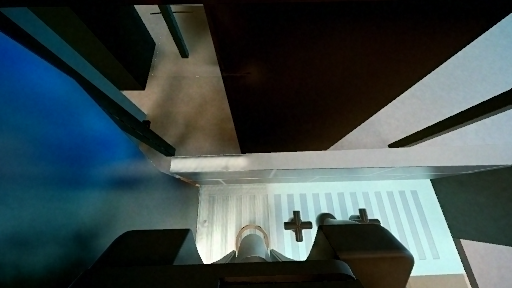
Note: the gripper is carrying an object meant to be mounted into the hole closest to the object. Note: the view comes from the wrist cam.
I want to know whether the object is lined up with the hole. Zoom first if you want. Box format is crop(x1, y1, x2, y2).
crop(200, 180, 300, 280)
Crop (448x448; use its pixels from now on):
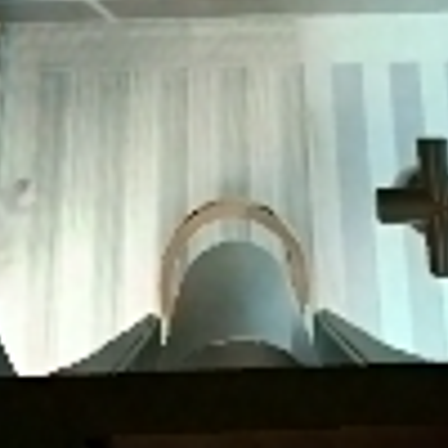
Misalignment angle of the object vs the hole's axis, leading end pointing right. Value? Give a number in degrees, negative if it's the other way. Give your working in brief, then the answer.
Leading end at (235, 305)
30 mm back along its center line: (236, 340)
If it were straight, that would be at (237, 338)
The difference has a component of 0.5 px left
At about 4.77 px/mm, that's 0.5 / 4.77 = 0.1 mm
Its tail end leans asin(0.1 / 30) = 0° that way
Final answer: 0
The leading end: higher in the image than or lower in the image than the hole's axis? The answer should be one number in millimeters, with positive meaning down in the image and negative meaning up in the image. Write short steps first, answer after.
Leading end at (235, 305), hole at (234, 285)
Gap along the axis ≈ 16.7 mm
Pushed straight in, it lands at (234, 291)
Its miss has a component of 6.5 px down in the image
Scale that way ≈ 4.28 px/mm
Offset = 6.5 / 4.28 = 1.5 mm
Final answer: 1.5
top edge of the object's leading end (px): (235, 239)
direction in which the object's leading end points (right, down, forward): [-0.03, 0.34, 0.94]
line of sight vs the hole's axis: 10 deg
